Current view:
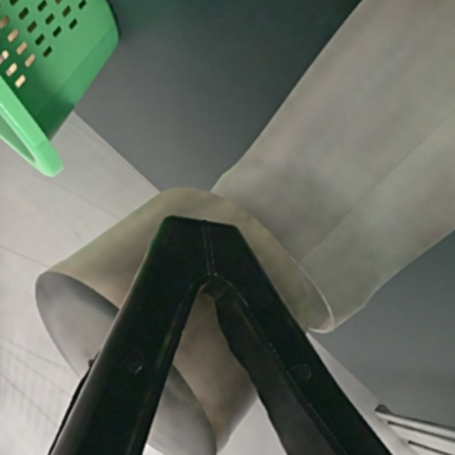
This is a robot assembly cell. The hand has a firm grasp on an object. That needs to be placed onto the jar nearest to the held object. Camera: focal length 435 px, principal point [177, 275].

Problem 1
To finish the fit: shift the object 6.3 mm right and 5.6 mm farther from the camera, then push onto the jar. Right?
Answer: Not yet. Tilt the object's rear end 23° farther from the camera, pivoting on its leading end. Then make that move, and push it straight on.
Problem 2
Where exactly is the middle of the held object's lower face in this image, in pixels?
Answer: [215, 279]
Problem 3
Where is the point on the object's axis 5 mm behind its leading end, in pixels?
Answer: [203, 291]
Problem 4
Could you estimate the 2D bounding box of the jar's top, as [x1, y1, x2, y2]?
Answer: [196, 202, 334, 333]
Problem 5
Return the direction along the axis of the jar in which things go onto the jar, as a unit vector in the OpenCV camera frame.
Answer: [0.71, -0.69, 0.14]
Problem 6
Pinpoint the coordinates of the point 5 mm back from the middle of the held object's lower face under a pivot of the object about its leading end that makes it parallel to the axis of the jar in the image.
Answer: [201, 293]
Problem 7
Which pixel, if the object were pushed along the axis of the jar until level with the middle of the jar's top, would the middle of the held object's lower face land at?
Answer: [247, 248]
